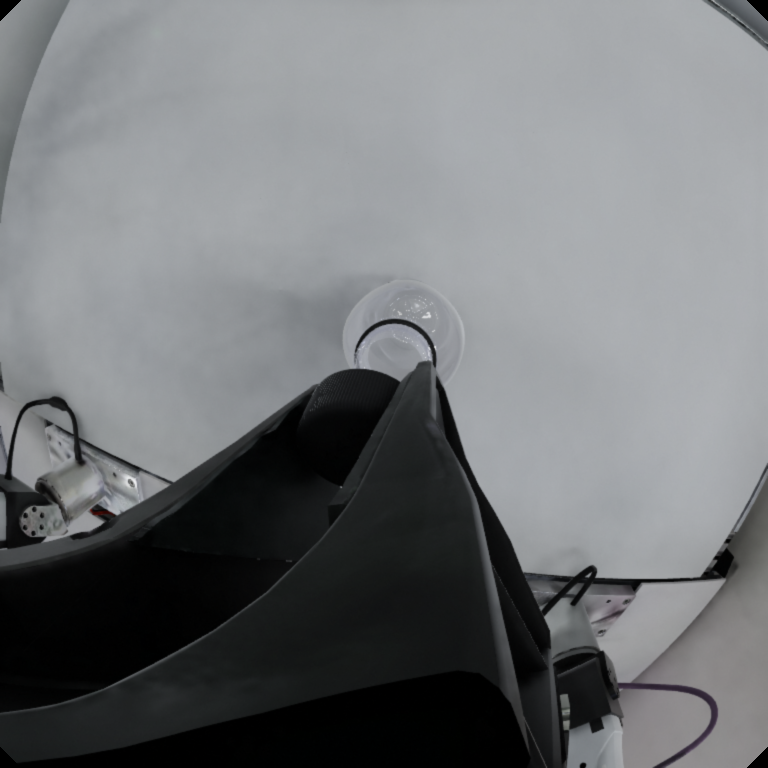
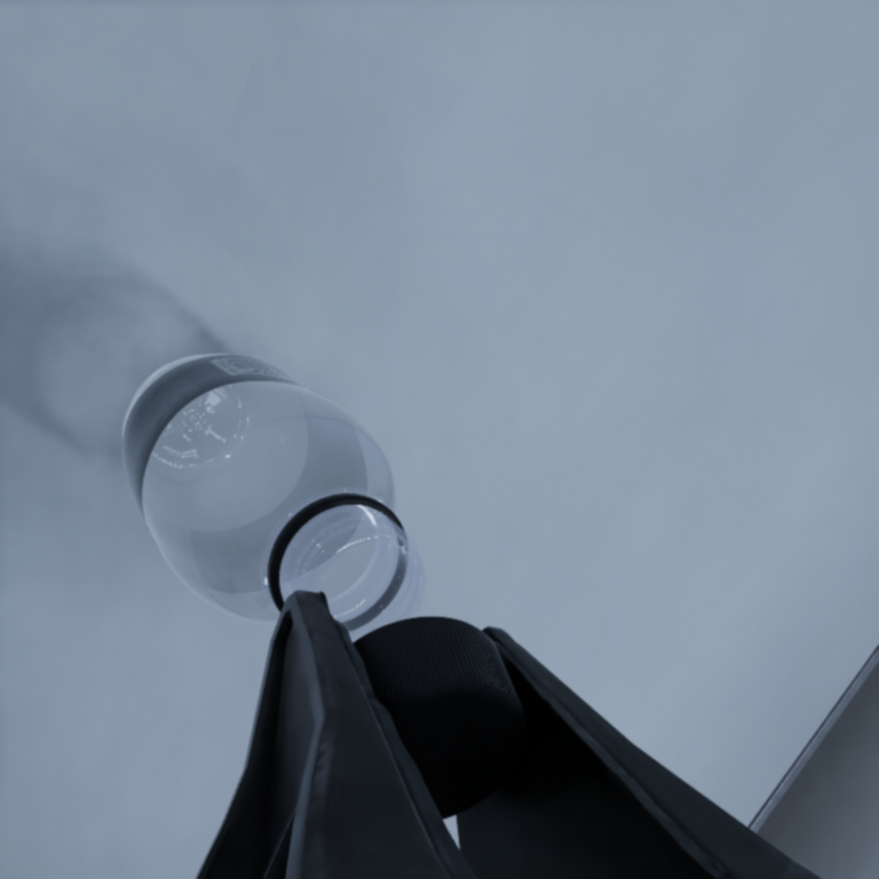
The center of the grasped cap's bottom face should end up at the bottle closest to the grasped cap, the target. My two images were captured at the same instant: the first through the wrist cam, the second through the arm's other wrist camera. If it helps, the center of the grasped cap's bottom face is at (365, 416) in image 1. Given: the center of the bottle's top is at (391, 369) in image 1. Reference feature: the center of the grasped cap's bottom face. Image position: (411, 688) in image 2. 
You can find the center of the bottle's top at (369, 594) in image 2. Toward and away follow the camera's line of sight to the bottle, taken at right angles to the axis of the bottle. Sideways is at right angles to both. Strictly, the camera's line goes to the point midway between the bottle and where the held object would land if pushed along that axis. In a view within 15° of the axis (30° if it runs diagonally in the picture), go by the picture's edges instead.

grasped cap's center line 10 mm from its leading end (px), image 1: (358, 442)
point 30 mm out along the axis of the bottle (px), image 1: (380, 399)
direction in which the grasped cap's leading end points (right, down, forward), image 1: [0.15, -0.58, 0.80]
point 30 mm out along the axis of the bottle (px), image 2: (446, 670)
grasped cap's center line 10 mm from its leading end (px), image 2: (426, 739)
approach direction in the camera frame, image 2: [-0.48, -0.24, 0.84]
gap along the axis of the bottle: 29.5 mm
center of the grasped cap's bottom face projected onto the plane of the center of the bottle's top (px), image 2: (340, 609)
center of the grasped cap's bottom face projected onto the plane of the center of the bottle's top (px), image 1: (380, 384)
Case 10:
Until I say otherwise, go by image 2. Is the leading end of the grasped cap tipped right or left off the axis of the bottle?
right
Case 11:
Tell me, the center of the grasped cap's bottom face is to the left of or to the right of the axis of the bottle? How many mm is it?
left, 6.0 mm
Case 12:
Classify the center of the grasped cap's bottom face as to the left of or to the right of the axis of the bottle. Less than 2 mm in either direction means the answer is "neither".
left
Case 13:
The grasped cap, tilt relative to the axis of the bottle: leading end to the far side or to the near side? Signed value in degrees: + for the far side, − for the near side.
-3
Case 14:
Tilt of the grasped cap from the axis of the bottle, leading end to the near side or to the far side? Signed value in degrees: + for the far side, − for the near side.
-3
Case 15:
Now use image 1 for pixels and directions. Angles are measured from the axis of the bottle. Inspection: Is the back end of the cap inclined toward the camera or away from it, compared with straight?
The back end is inclined 19° away from the camera.
